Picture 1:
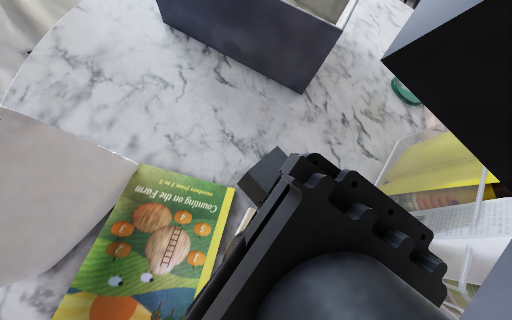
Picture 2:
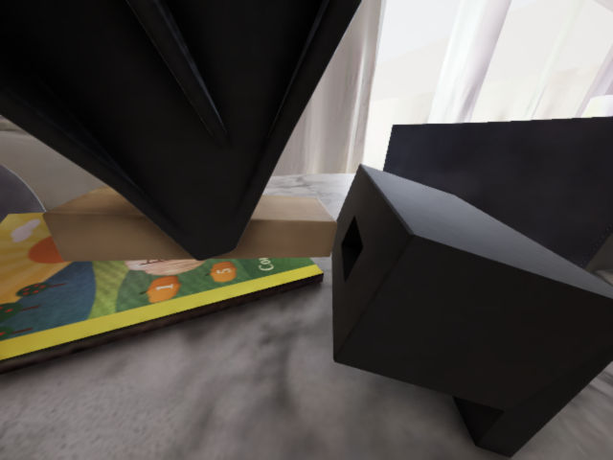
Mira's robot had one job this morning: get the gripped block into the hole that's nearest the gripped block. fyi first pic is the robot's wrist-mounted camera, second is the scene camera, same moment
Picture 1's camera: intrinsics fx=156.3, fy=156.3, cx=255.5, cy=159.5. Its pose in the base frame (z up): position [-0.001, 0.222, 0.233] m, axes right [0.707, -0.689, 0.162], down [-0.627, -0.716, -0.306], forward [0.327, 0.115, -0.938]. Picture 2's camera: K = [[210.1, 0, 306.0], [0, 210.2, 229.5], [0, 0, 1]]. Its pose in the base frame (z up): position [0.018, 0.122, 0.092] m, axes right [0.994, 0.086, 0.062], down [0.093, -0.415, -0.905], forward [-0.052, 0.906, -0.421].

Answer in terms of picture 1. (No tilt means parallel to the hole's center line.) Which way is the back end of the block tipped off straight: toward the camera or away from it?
The back end is tipped away from the camera.
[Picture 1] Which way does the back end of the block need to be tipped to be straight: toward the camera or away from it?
The back end needs to be tipped toward the camera.
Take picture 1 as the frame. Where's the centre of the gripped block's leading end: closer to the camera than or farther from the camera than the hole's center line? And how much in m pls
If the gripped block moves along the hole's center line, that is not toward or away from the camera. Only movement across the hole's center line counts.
Closer, 0.003 m
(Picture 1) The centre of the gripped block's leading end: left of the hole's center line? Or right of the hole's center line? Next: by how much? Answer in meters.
Left, 0.005 m
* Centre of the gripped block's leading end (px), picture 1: [259, 213]
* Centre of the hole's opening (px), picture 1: [268, 210]
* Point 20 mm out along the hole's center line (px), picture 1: [257, 223]
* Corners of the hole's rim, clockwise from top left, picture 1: [258, 202], [263, 199], [280, 218], [273, 219]
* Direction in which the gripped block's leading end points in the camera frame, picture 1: [0.45, -0.80, 0.41]
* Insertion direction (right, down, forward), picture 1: [0.65, -0.54, 0.54]
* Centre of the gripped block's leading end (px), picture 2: [324, 225]
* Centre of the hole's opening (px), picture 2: [350, 245]
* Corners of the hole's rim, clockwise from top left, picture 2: [354, 214], [363, 247], [344, 283], [341, 244]
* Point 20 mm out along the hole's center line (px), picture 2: [299, 229]
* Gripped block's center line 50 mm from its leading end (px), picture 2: [180, 221]
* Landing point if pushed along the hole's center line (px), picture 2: [351, 233]
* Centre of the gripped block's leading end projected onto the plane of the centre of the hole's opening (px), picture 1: [266, 205]
